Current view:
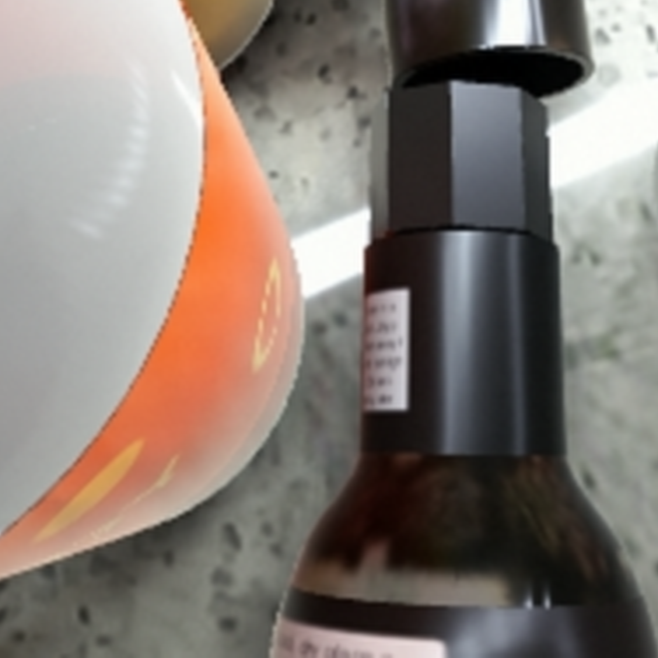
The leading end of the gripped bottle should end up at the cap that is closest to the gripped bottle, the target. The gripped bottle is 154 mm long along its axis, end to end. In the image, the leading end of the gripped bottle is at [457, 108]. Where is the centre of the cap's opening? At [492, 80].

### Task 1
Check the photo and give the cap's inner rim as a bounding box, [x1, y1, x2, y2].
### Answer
[401, 51, 583, 105]
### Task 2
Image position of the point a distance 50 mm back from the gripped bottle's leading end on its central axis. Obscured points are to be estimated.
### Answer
[463, 441]
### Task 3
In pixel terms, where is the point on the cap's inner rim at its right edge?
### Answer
[584, 70]
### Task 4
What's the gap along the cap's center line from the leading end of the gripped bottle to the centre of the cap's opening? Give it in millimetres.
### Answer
4.7 mm
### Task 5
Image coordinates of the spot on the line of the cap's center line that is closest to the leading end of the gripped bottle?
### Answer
[495, 108]
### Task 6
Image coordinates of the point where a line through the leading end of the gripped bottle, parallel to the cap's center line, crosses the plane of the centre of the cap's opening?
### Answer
[454, 80]
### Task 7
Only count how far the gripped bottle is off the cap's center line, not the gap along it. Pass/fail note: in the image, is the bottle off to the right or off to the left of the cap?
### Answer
Off to the left
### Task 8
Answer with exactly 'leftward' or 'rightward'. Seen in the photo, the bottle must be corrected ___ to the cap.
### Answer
rightward
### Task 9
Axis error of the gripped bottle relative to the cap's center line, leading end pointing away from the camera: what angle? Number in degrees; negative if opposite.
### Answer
2
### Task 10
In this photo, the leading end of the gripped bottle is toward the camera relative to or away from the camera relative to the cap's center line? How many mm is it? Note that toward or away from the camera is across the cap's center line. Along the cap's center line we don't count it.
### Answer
Toward, 2.1 mm
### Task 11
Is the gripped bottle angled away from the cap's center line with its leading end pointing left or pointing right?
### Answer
Right
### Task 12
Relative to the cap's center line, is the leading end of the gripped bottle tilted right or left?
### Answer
Right
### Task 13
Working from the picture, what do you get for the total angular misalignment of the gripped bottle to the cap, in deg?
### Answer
5°
